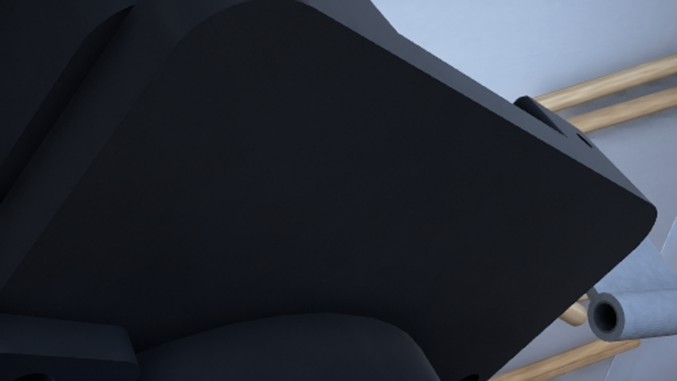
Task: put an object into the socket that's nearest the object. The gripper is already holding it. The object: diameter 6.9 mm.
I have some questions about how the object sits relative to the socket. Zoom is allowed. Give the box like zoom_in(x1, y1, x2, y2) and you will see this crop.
zoom_in(510, 241, 650, 381)
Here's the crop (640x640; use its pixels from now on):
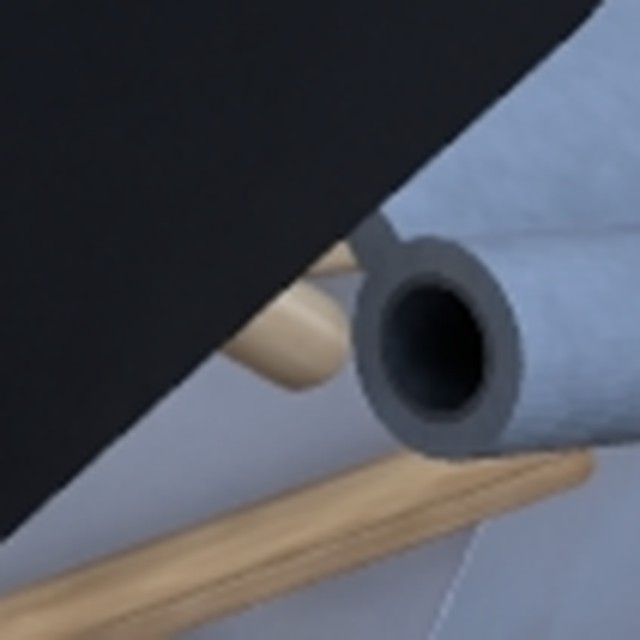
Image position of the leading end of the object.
(312, 346)
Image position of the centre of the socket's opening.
(435, 348)
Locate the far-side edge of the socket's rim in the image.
(387, 352)
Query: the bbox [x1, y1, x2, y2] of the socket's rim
[387, 284, 484, 412]
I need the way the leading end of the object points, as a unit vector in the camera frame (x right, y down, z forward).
[0.74, 0.43, 0.52]
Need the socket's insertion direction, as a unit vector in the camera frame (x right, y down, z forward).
[0.89, 0.01, 0.46]
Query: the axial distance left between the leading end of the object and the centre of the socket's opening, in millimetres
4
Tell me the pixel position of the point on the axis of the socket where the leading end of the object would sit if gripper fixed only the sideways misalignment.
(389, 352)
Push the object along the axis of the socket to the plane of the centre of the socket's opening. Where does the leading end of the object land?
(358, 343)
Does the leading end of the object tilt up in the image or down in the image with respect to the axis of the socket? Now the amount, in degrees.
22° down
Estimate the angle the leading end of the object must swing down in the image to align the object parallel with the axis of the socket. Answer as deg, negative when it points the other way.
-22
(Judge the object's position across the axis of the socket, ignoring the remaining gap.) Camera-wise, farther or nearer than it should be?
Farther
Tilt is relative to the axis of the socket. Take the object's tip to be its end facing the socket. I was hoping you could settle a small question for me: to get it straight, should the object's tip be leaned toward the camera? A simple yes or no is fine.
Yes
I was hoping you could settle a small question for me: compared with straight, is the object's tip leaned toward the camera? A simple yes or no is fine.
No
